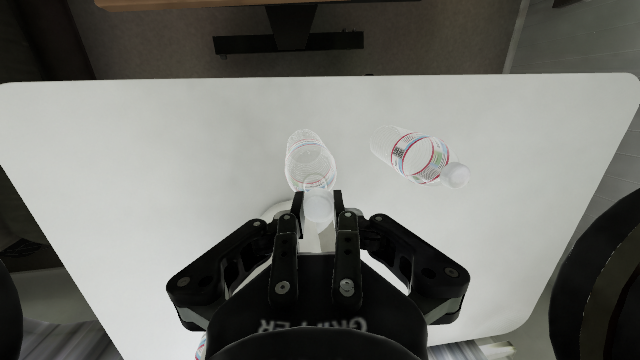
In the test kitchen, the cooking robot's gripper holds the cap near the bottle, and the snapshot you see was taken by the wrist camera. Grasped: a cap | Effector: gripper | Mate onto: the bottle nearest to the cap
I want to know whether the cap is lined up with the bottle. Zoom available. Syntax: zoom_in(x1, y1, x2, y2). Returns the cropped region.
zoom_in(270, 150, 370, 250)
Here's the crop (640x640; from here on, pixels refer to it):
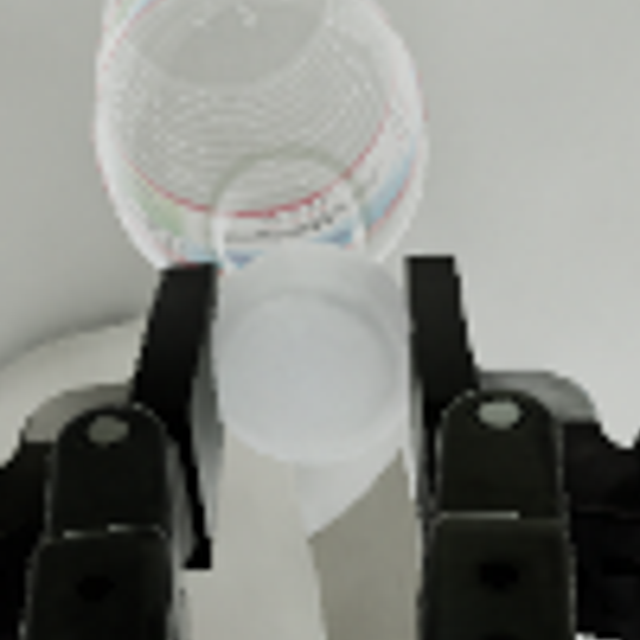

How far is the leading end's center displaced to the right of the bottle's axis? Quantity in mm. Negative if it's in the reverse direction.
-1

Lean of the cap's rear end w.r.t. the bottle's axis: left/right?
Left

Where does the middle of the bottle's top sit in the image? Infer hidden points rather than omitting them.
x=294, y=252

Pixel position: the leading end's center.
x=312, y=334

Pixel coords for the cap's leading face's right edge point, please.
x=414, y=314

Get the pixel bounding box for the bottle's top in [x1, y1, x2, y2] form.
[222, 185, 365, 316]

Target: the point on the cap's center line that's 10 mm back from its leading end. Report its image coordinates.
x=312, y=374

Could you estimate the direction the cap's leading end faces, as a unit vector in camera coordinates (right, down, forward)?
[0.00, -0.42, 0.91]

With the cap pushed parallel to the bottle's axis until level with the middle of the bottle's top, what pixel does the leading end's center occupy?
x=290, y=252

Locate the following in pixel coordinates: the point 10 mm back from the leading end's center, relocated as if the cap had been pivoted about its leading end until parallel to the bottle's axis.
x=321, y=370
